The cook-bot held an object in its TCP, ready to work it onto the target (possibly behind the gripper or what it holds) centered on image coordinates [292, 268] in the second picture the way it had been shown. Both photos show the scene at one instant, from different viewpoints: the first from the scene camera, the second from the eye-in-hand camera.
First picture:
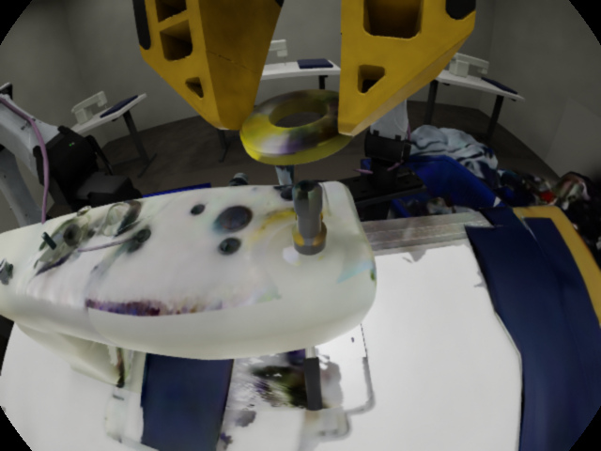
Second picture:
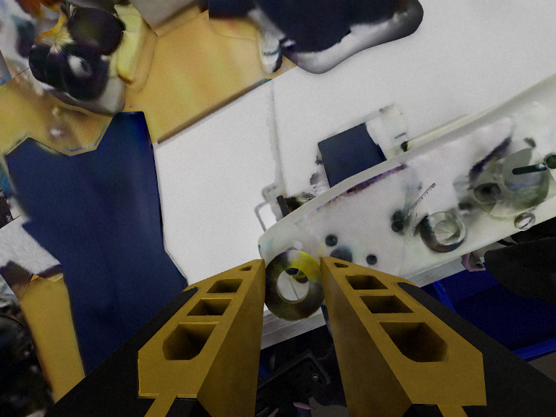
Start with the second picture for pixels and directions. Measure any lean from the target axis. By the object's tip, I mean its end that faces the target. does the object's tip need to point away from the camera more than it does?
no
